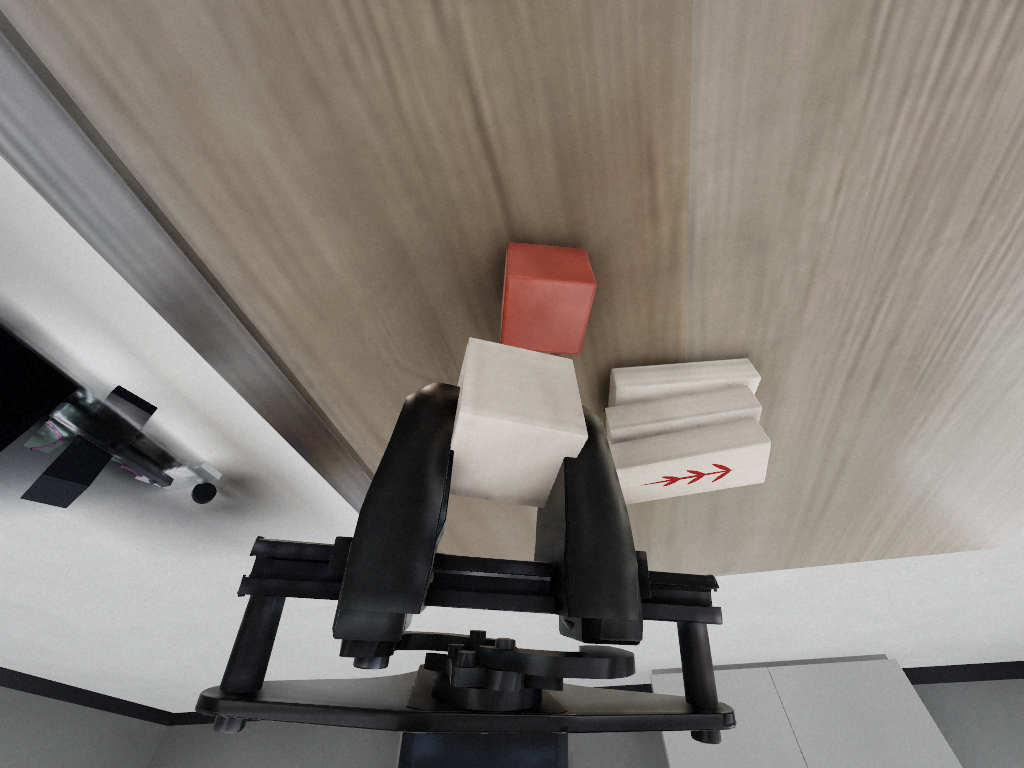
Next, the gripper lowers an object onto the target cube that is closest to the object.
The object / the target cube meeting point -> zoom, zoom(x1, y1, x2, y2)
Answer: zoom(340, 210, 670, 540)
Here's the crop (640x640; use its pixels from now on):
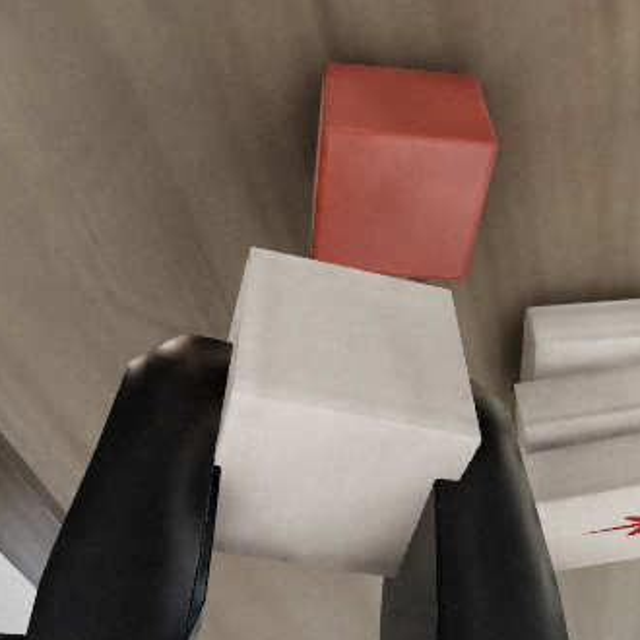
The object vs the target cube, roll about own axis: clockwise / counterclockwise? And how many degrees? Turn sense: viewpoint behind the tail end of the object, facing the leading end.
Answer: 10° clockwise
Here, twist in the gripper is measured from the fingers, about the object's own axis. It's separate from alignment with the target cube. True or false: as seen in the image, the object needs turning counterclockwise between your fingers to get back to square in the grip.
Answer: True
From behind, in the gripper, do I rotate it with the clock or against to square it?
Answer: against
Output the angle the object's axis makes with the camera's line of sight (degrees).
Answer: 40
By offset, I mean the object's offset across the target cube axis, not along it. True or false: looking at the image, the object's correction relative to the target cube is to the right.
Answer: True
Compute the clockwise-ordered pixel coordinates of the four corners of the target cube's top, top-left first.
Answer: (321, 127), (501, 142), (465, 283), (309, 271)
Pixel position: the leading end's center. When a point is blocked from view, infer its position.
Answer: (326, 344)
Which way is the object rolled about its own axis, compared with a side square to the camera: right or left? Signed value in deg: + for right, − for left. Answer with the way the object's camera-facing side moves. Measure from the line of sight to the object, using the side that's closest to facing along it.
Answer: +15
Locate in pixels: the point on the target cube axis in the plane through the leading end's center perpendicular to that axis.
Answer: (411, 322)
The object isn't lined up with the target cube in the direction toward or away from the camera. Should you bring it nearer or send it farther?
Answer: Nearer
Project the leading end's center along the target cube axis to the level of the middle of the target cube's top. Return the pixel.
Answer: (328, 231)
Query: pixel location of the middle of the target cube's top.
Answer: (399, 211)
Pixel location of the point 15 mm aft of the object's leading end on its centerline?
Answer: (326, 417)
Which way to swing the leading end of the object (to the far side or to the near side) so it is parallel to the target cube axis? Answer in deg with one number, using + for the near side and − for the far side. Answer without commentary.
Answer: +1
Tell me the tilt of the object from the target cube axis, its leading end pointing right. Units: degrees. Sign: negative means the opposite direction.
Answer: -1
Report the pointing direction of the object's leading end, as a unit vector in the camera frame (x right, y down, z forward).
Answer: [-0.01, -0.64, 0.77]
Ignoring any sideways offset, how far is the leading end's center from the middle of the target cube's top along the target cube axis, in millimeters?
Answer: 30.0 mm
